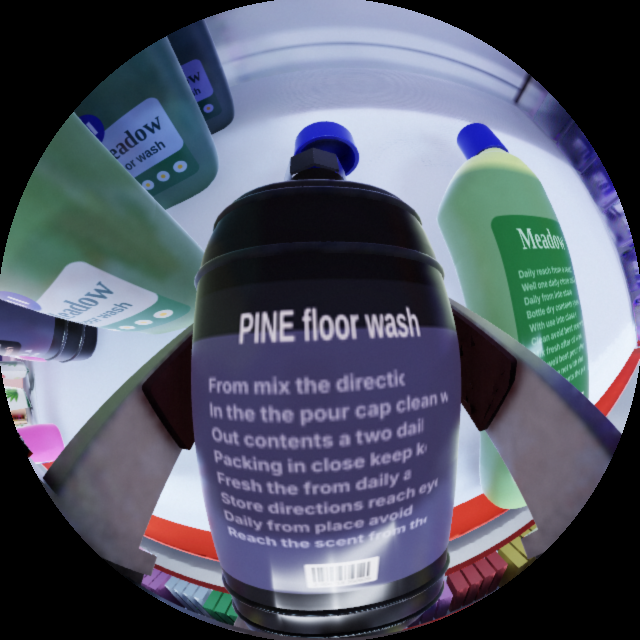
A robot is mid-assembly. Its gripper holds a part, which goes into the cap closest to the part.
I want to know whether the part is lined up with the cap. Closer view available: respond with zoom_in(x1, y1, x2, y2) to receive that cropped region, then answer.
zoom_in(220, 50, 520, 350)
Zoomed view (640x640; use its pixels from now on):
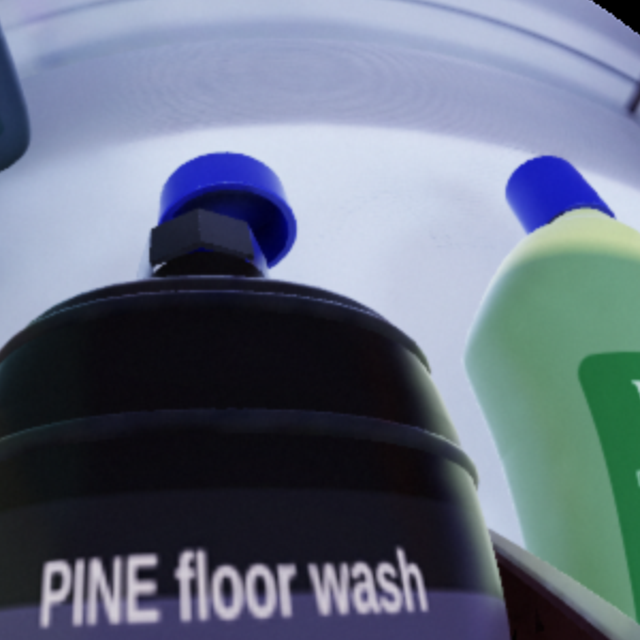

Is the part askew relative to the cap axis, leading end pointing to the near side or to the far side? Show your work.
Leading end at (201,260)
50 mm back along its center line: (212,444)
If it were straight, that would be at (217,467)
The difference has a component of 19.2 px to the near side
At about 2.45 px/mm, that's 19.2 / 2.45 = 7.8 mm
Its tail end leans asin(7.8 / 50) = 9° that way, so its leading end points to the far side
Answer: Far side

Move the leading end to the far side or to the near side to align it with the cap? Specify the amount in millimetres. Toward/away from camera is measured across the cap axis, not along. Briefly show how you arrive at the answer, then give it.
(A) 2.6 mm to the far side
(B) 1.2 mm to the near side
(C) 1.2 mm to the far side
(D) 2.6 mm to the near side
Leading end at (201,260), cap at (227,236)
Gap along the axis ≈ 10.8 mm
Pushed straight in, it lands at (199,230)
Its miss has a component of 8.1 px to the near side
Scale that way ≈ 3.08 px/mm
Offset = 8.1 / 3.08 = 2.6 mm
Answer: A

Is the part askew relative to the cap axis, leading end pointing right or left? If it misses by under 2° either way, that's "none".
none

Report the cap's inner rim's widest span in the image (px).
123

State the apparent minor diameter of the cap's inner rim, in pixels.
86

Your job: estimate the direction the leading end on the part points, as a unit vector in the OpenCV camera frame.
[-0.05, -0.95, 0.31]
